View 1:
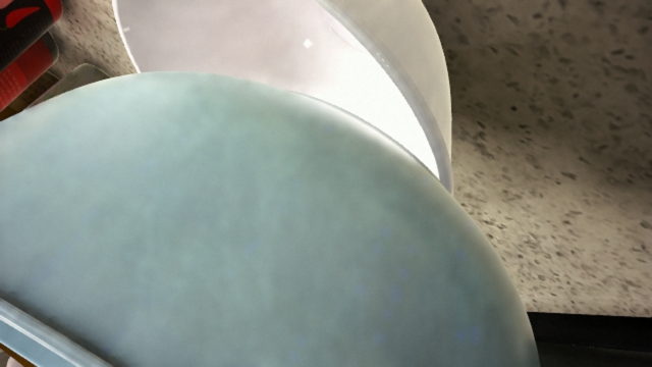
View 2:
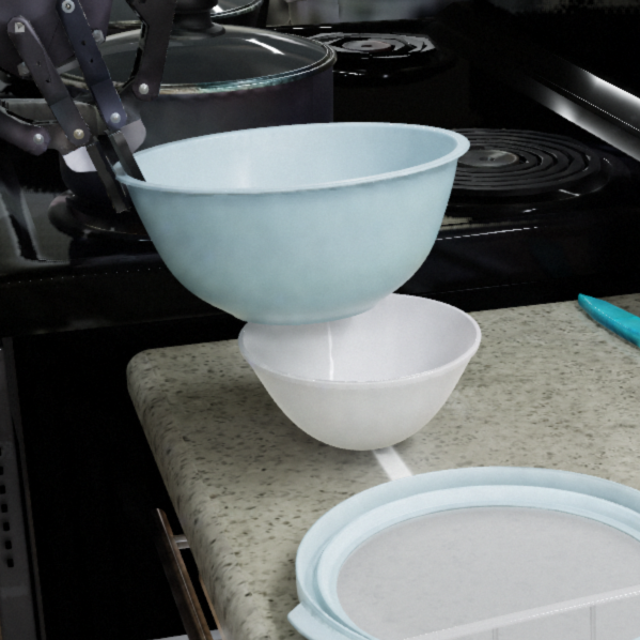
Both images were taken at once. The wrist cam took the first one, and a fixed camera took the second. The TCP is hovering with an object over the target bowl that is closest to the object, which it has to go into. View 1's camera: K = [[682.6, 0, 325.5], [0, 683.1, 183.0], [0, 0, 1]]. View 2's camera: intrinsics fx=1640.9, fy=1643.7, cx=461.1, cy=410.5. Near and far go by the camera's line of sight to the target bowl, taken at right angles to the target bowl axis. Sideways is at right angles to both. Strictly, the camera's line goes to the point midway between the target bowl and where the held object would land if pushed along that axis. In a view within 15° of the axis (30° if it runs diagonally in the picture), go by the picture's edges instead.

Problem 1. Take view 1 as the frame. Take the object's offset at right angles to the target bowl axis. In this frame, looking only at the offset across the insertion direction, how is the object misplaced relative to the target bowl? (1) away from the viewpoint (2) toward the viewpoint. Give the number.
2
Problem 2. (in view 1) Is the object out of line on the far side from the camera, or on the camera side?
On the camera side, 16.2 mm.
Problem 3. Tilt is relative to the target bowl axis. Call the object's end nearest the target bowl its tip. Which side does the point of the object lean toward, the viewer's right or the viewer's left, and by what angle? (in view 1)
The viewer's left, 5.6°
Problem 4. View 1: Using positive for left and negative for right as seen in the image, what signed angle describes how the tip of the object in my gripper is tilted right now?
5.6°
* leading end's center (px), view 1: [336, 185]
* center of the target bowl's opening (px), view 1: [269, 112]
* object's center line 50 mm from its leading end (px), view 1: [244, 334]
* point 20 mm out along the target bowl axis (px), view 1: [230, 156]
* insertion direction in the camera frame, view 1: [0.56, -0.71, 0.42]
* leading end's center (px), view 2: [305, 304]
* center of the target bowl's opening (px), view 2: [359, 336]
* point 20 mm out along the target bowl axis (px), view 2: [359, 301]
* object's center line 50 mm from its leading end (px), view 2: [297, 212]
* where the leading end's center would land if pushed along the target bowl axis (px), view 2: [306, 326]
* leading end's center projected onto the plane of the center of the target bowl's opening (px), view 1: [359, 155]
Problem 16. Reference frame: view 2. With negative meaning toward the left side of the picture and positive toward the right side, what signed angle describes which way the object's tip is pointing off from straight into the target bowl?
+3.0°
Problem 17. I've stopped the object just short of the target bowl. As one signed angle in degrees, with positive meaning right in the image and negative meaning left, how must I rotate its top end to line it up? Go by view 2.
3.0°
